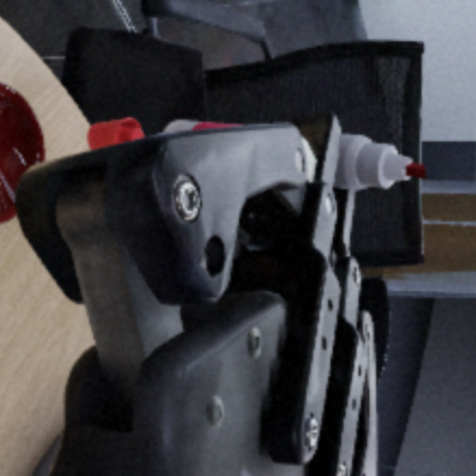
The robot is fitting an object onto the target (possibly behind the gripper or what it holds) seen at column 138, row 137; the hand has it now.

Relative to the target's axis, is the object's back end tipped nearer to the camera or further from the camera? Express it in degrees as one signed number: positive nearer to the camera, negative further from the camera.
15.8
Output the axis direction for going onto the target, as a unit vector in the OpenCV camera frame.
[-0.86, 0.00, 0.52]
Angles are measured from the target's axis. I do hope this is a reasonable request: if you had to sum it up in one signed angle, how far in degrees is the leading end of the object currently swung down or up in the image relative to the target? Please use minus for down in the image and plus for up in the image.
+5.0°
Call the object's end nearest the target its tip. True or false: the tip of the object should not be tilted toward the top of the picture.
True
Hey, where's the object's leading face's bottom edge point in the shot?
[176, 162]
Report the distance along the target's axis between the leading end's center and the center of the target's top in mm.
28.5 mm
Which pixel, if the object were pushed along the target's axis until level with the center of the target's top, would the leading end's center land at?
[127, 143]
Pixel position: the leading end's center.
[177, 141]
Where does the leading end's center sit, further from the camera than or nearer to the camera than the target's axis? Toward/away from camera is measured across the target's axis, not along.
nearer
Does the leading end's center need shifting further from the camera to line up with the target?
yes
